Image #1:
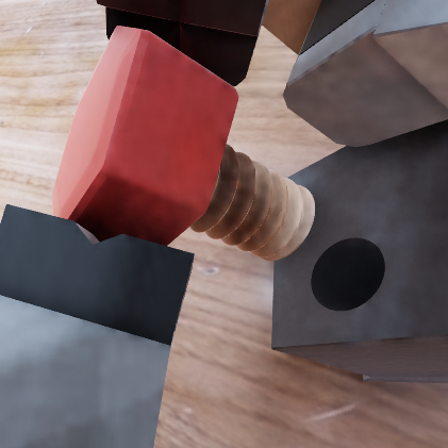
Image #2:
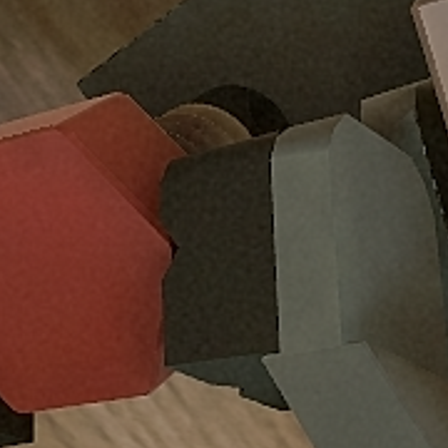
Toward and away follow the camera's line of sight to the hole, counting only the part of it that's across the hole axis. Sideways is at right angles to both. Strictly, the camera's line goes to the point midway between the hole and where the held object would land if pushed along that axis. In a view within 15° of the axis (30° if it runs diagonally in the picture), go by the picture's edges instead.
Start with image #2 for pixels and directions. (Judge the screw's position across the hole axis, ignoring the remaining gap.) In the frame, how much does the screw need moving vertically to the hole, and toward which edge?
2.9 mm, toward the bottom edge

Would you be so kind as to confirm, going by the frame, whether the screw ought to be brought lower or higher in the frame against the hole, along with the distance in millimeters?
Lower, 2.9 mm

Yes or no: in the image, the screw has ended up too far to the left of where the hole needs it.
No

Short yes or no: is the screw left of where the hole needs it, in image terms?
No

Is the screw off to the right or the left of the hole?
It's off to the right.

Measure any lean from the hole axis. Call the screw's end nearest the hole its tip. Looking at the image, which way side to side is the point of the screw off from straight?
Right

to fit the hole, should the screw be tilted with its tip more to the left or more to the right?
left
